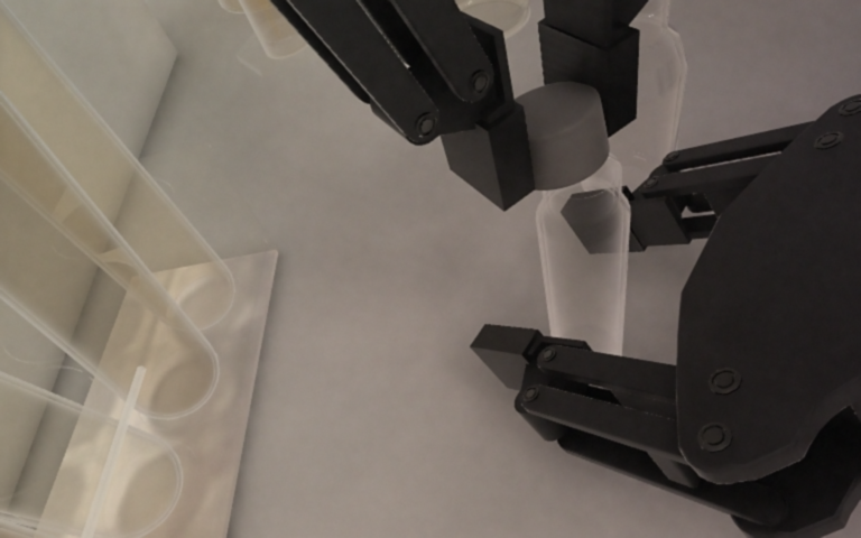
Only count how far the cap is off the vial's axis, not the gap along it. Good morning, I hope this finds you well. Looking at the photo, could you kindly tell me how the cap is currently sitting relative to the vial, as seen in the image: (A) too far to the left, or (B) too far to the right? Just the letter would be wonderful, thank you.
A
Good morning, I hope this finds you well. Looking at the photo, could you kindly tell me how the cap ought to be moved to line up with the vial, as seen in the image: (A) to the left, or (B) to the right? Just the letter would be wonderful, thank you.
B
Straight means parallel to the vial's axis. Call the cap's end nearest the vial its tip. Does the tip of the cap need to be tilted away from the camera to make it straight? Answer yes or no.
yes
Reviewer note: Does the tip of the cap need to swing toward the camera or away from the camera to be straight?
The tip needs to swing 9.7° away from the camera.
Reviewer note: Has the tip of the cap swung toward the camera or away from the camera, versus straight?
The tip has swung 9.7° toward the camera.
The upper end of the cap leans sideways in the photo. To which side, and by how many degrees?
Left, 7.8°
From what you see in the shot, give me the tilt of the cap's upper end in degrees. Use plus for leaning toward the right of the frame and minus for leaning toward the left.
-7.8°
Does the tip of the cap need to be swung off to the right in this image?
No.
